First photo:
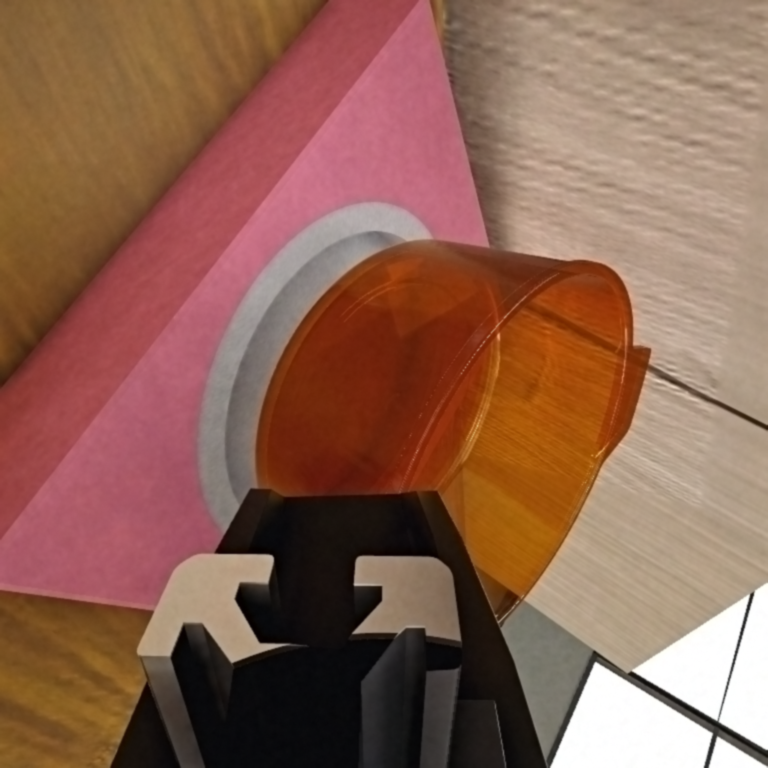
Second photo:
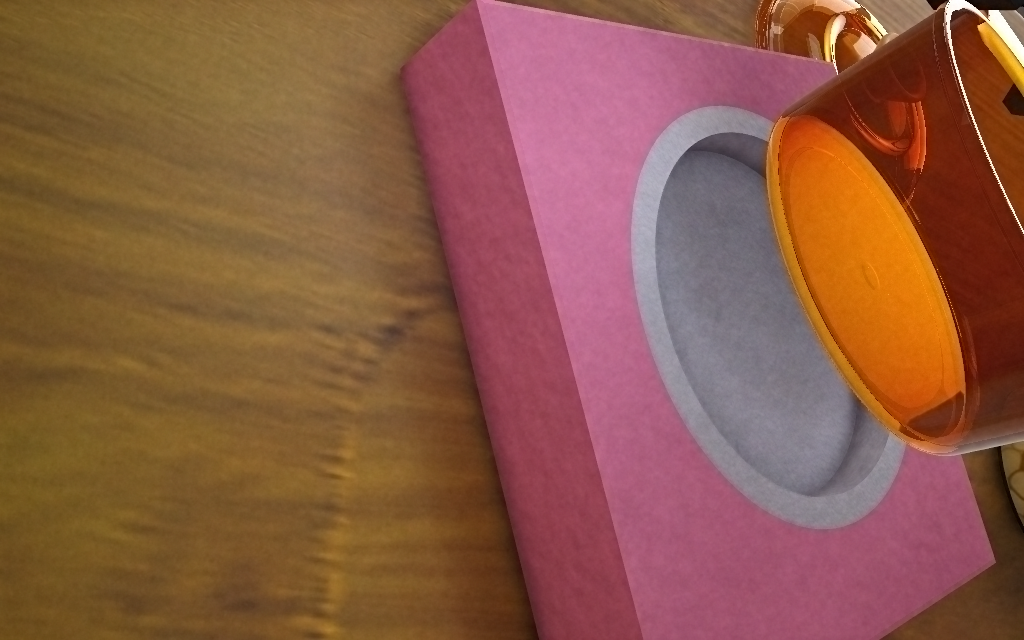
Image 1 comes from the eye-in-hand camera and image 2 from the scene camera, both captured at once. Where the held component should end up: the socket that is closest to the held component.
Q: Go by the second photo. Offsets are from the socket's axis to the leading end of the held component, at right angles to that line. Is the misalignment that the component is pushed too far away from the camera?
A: Yes
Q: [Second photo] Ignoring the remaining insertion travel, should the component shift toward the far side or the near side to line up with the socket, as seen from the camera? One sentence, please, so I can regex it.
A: It should shift toward the near side.
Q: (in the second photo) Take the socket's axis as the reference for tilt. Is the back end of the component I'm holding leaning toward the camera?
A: No.
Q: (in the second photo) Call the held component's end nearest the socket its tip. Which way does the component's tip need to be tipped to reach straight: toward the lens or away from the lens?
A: Away from the lens, by 8°.
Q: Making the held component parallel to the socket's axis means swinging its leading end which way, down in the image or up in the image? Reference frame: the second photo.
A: up
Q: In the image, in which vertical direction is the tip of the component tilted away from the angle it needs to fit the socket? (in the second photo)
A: Down
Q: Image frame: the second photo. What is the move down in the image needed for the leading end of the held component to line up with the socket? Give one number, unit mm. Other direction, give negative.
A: +0.6
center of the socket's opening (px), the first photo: (354, 390)
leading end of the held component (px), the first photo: (393, 406)
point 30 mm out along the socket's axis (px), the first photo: (447, 432)
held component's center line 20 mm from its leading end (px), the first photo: (457, 439)
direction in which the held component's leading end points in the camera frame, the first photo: [-0.70, -0.34, 0.63]
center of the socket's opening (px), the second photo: (788, 306)
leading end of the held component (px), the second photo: (868, 276)
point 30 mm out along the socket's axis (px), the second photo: (914, 264)
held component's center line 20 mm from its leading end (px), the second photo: (961, 238)
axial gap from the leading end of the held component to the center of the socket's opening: 16.8 mm
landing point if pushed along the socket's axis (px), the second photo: (802, 299)
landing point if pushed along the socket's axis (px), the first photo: (341, 383)
